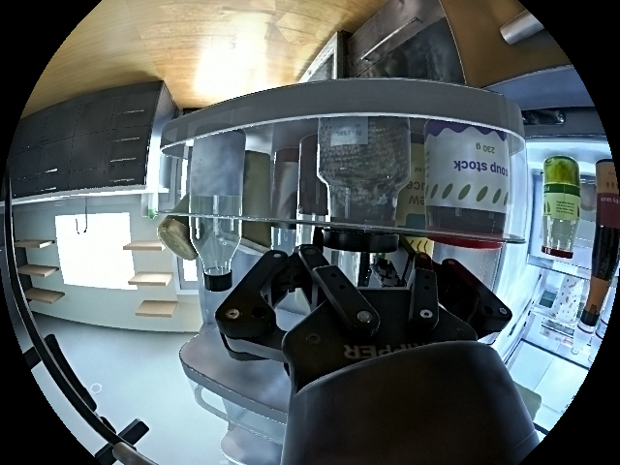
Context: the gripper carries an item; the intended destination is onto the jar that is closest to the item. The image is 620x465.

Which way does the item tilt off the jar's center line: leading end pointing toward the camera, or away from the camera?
away
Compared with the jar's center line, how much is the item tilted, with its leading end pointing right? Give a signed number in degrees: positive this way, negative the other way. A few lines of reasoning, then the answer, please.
Leading end at (360, 231)
10 mm back along its center line: (359, 244)
If it were straight, that would be at (358, 244)
The difference has a component of 0.2 px right
At about 1.31 px/mm, that's 0.2 / 1.31 = 0.2 mm
Its tail end leans asin(0.2 / 10) = 1° that way, so its leading end points left
Answer: -1
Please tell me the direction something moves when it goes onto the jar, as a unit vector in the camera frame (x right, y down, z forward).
[0.05, -0.99, -0.14]
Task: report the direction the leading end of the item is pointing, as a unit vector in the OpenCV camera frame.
[0.06, -1.00, -0.06]
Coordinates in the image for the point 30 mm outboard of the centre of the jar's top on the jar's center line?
(356, 266)
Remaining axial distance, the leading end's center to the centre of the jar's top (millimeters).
2.3 mm
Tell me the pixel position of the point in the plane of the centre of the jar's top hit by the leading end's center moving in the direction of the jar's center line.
(360, 228)
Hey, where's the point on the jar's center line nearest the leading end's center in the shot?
(360, 231)
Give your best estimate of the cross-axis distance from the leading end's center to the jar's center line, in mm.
0.3 mm
